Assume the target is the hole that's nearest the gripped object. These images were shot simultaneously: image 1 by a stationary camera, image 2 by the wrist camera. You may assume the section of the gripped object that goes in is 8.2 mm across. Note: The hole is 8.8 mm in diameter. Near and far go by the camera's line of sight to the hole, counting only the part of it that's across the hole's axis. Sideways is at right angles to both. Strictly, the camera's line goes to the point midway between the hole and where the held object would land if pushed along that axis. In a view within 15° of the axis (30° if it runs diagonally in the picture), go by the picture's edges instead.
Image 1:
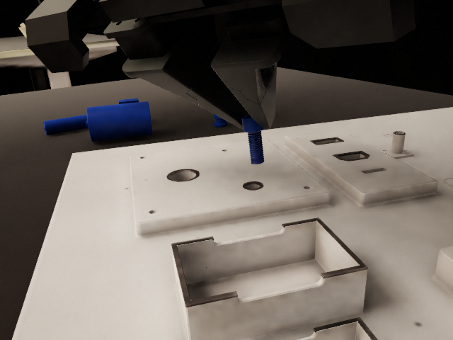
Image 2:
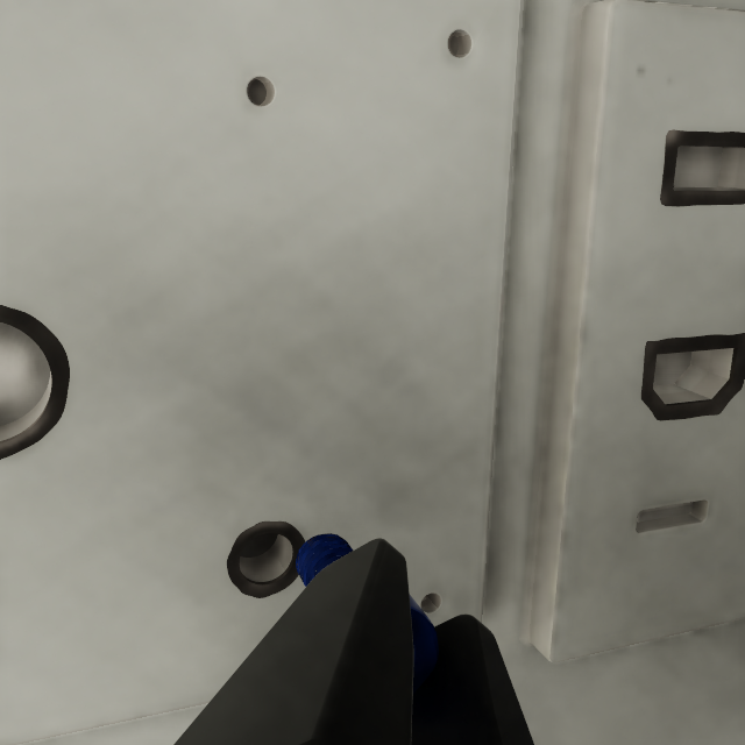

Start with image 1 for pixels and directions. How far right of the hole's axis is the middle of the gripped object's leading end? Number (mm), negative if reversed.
3

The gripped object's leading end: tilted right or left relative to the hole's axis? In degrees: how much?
Right, 5 deg

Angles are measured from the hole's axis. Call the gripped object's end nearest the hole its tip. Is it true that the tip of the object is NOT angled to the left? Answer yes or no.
yes

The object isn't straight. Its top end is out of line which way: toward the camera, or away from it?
away

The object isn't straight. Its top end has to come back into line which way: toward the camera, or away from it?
toward

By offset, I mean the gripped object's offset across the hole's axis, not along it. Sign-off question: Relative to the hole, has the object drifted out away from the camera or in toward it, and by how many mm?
Out away from the camera, 7 mm

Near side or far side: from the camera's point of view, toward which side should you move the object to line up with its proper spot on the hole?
Near side
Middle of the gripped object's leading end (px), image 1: x=257, y=162
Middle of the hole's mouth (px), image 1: x=253, y=185
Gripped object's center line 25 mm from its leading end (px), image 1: x=253, y=121
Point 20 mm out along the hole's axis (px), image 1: x=252, y=154
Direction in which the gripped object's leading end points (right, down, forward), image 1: [0.13, 0.94, 0.32]
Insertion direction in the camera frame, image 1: [0.05, 0.93, 0.38]
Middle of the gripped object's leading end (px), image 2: x=323, y=558
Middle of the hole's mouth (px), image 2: x=267, y=559
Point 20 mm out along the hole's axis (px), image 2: x=305, y=626
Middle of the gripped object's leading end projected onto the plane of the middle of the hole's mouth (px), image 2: x=298, y=522
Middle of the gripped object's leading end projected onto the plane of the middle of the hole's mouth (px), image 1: x=258, y=181
